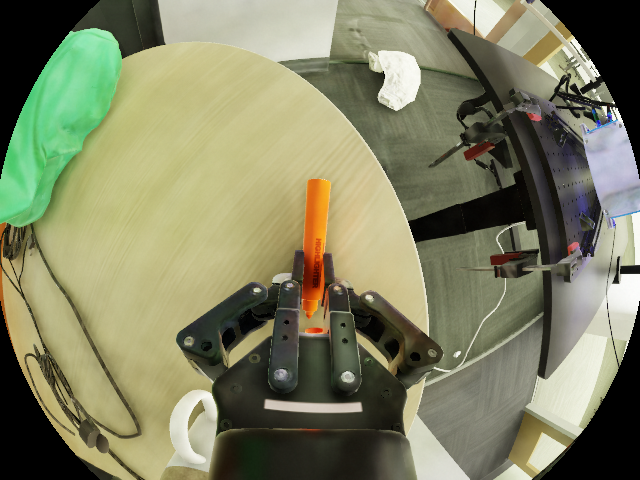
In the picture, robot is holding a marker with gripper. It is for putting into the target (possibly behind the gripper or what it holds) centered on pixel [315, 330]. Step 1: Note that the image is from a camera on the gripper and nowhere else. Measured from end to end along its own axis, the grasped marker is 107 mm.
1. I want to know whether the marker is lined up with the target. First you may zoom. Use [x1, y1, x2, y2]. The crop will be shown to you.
[250, 260, 350, 360]
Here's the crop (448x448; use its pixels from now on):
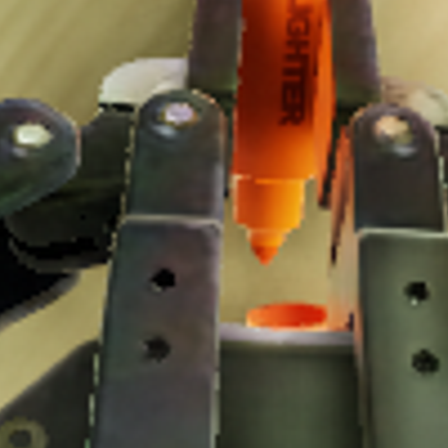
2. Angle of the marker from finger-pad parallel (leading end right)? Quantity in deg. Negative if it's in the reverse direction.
+1
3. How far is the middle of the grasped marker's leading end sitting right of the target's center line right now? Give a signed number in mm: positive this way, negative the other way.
-5
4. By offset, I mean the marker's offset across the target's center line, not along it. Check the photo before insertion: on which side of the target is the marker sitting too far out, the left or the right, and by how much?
The left, 5 mm
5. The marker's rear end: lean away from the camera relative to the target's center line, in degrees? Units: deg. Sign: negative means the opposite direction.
-5
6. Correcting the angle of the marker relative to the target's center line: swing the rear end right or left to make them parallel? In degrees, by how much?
5 degrees left
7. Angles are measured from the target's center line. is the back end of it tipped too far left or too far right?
right
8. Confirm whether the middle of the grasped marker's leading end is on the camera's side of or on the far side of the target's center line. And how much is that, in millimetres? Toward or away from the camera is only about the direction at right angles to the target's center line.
Unclear from this view: probably between 2 mm to the camera's side and 9 mm to the far side. A closer look or another angle would help.
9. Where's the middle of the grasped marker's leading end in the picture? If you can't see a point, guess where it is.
(263, 267)
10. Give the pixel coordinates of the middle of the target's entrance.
(291, 315)
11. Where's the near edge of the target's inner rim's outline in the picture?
(292, 326)
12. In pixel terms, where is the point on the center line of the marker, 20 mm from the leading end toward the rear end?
(271, 158)
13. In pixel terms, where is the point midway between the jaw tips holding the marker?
(281, 4)
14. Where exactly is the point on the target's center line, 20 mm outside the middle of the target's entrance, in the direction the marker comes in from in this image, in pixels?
(289, 206)
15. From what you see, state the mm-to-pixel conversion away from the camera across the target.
1.8
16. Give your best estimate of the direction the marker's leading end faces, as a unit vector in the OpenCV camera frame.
[-0.07, 1.00, 0.01]
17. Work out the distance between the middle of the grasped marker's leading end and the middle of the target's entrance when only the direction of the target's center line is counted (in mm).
9
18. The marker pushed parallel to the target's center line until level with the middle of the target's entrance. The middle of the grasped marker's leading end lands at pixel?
(264, 316)
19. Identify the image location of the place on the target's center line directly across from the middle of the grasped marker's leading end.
(290, 267)
